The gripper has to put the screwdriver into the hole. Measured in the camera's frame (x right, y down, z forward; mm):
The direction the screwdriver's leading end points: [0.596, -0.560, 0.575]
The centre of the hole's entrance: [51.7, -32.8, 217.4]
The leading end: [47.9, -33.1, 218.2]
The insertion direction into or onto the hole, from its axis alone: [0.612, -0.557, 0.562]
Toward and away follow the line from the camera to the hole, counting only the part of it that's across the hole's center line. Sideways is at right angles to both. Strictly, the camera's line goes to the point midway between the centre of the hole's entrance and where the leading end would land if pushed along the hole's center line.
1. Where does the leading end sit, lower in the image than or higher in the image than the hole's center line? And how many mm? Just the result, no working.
3.0 mm higher

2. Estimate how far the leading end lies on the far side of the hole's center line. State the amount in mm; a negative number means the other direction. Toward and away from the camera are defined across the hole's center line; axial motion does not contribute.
1.9

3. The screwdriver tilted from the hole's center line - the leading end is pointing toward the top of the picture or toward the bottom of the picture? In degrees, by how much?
1° up

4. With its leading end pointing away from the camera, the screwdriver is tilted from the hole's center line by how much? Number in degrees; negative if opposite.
1
